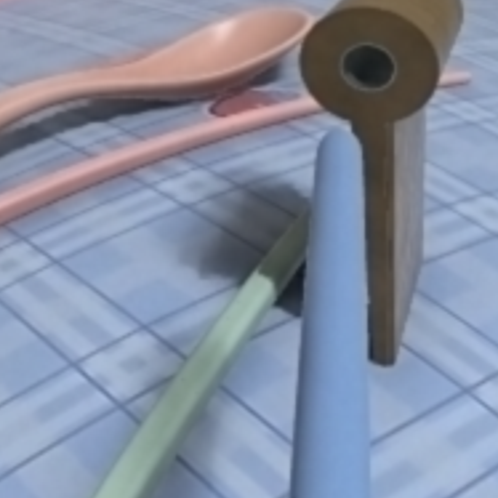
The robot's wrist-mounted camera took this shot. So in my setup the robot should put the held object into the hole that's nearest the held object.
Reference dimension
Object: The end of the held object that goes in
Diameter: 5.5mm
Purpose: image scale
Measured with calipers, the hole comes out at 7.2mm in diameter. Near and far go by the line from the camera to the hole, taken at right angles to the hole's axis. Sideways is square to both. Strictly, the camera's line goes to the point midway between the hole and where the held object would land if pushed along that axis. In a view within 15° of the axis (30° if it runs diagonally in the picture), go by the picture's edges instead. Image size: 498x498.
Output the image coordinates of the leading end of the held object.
x=339, y=134
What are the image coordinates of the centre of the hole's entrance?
x=368, y=67
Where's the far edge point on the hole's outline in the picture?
x=356, y=86
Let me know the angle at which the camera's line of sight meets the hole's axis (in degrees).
20°
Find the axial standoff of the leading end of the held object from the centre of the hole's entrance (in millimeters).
22.9 mm
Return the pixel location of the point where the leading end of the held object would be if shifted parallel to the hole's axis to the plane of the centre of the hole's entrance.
x=372, y=81
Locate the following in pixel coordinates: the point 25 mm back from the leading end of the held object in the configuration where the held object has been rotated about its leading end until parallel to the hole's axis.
x=288, y=223
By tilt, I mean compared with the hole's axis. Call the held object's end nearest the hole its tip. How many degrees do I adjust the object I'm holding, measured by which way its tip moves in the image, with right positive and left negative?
11°
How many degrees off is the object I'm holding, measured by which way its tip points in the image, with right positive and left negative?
-11°
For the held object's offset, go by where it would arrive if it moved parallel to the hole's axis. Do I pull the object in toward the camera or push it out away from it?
Pull it in toward the camera, 1.7 mm.
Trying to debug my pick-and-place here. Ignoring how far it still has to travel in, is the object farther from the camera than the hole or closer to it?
Farther
